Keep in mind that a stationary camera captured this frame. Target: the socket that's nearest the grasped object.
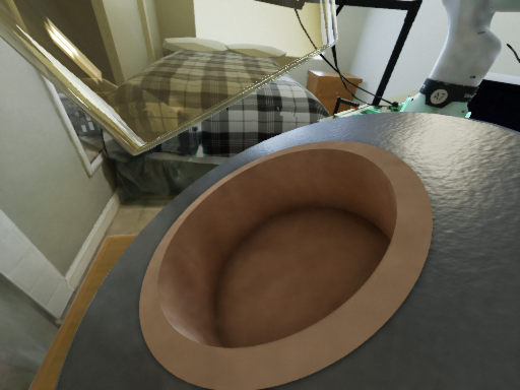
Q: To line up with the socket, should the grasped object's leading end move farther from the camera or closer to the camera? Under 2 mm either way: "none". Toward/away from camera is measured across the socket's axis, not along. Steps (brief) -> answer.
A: Leading end at (230, 101), socket at (259, 212)
Gap along the axis ≈ 36.0 mm
Pushed straight in, it lands at (273, 185)
Its miss has a component of 16.3 px farther from the camera
Scale that way ≈ 1.35 px/mm
Offset = 16.3 / 1.35 = 12.1 mm
Final answer: closer
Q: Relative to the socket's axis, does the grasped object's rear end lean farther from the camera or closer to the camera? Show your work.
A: Leading end at (230, 101)
20 mm back along its center line: (196, 32)
If it were straight, that would be at (195, 31)
The difference has a component of 1.2 px farther from the camera
At about 0.8 px/mm, that's 1.2 / 0.8 = 1.5 mm
Its rear end leans asin(1.5 / 20) = 4° that way, so its leading end points closer to the camera
Final answer: farther
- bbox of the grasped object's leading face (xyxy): [132, 43, 338, 156]
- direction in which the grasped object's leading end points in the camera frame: [0.44, 0.79, 0.44]
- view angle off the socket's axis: 56°
